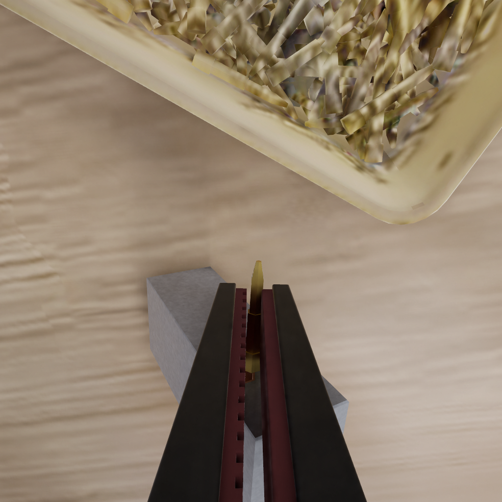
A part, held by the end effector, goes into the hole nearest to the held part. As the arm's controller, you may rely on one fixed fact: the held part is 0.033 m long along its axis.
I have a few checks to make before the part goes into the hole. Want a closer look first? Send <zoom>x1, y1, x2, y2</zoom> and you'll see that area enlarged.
<zoom>190, 240, 340, 390</zoom>
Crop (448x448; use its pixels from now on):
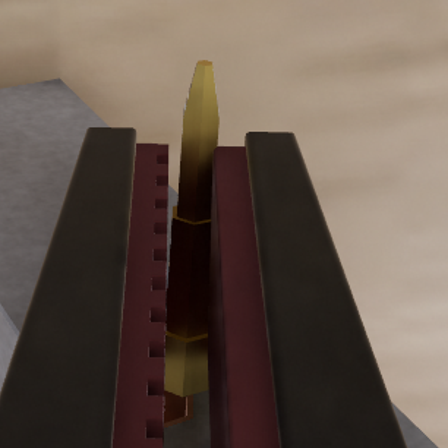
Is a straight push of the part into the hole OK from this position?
Not yet. Swing the part's back end 5 degrees to the near side, pivoting on its leading end. Move the part 2.6 mm left. Then guide it straight in.
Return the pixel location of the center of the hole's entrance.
(155, 401)
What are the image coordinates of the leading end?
(182, 378)
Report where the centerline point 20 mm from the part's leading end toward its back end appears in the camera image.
(195, 194)
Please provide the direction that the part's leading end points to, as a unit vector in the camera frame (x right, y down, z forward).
[-0.06, 0.95, 0.30]
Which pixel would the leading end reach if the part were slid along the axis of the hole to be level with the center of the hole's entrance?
(181, 401)
